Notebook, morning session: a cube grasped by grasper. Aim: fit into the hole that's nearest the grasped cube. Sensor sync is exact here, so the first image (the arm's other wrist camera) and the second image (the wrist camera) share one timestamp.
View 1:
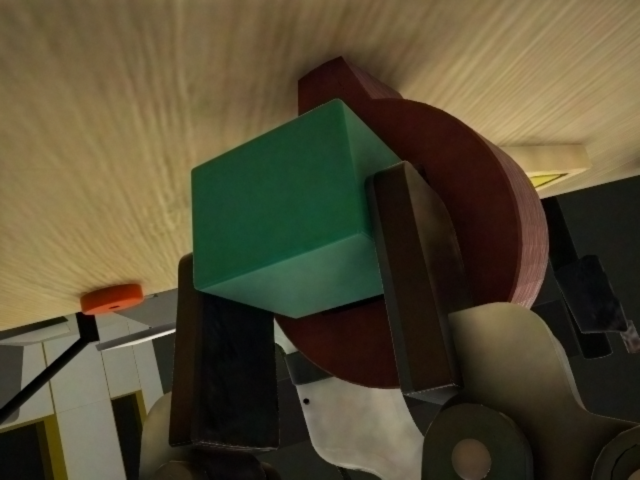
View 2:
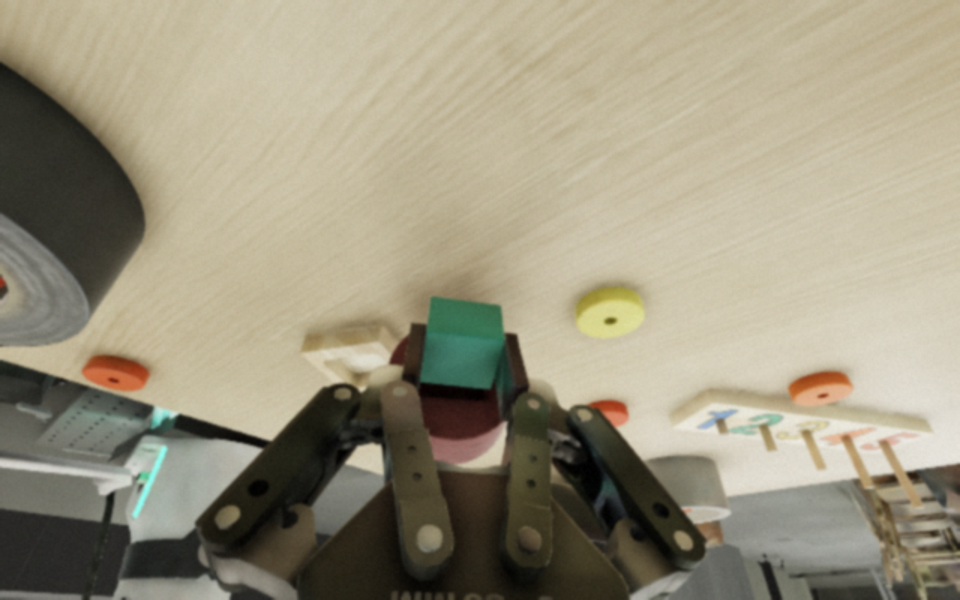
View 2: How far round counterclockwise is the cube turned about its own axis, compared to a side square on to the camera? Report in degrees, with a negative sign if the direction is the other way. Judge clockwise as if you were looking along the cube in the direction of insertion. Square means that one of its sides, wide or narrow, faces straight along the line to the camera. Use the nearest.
7
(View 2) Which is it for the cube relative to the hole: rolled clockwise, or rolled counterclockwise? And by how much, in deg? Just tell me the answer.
0°
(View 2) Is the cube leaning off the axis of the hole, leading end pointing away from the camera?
No
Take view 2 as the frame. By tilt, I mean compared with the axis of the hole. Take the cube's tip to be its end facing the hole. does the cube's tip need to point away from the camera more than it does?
yes
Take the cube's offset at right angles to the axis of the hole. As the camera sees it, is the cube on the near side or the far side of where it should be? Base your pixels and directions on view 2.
the near side
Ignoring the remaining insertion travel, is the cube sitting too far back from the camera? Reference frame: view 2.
No.
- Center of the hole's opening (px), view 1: (369, 243)
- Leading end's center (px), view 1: (352, 246)
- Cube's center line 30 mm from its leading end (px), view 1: (269, 199)
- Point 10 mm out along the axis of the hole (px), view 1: (349, 242)
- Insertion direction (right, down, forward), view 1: [0.51, 0.01, 0.86]
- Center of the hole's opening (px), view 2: (454, 374)
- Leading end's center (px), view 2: (455, 367)
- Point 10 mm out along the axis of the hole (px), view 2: (456, 364)
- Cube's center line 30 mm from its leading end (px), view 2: (465, 320)
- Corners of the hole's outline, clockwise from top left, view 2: (421, 348), (489, 354), (489, 401), (416, 396)
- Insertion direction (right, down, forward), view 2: [-0.13, 0.60, 0.79]
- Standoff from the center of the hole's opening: 8.6 mm
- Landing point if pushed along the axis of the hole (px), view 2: (454, 375)
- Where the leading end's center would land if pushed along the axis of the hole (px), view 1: (370, 246)
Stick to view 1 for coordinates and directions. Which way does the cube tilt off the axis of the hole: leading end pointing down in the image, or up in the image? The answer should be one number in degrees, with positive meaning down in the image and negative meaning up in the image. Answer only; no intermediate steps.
16
